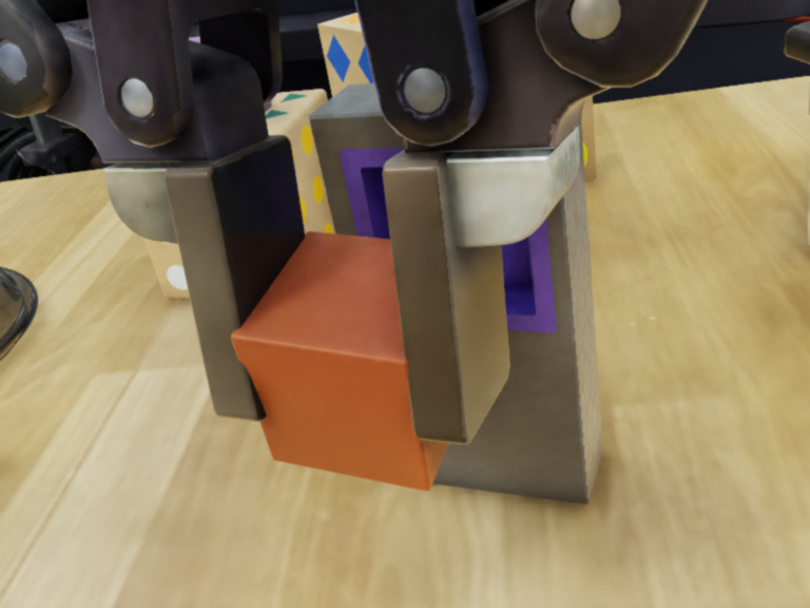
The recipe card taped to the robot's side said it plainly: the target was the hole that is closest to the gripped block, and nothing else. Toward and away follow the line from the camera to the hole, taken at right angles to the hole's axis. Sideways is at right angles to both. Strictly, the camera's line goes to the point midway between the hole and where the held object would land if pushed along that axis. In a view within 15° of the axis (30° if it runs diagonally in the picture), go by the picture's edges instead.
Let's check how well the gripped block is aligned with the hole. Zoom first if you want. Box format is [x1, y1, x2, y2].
[220, 100, 660, 540]
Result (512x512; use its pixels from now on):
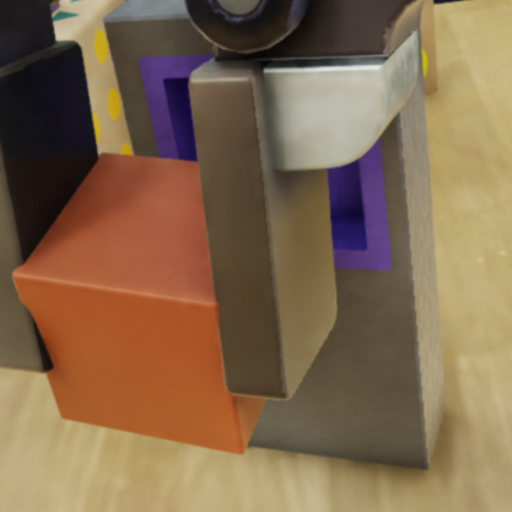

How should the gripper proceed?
Tilt the gripped block's back end 5 degrees left and 6 degrees toward the camera, pivoting on its leading end. Turn it 5 degrees counterclockwise, as seen from its back end. Shift the gripped block 0.17 cm right and 0.20 cm away from the camera. Then guide it straight in.

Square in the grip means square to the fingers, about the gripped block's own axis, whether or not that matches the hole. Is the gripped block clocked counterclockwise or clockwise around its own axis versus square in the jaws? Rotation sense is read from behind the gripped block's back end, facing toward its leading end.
clockwise

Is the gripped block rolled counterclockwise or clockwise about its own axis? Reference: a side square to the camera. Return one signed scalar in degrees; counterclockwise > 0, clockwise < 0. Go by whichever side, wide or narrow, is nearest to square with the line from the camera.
29

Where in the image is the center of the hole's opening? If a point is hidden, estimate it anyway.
[266, 165]

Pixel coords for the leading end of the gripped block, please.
[203, 235]

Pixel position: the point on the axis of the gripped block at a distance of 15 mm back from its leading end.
[162, 310]

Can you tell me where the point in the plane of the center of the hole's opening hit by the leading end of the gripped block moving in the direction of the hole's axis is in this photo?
[263, 150]

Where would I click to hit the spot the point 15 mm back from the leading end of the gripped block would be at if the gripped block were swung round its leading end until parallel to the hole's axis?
[159, 297]
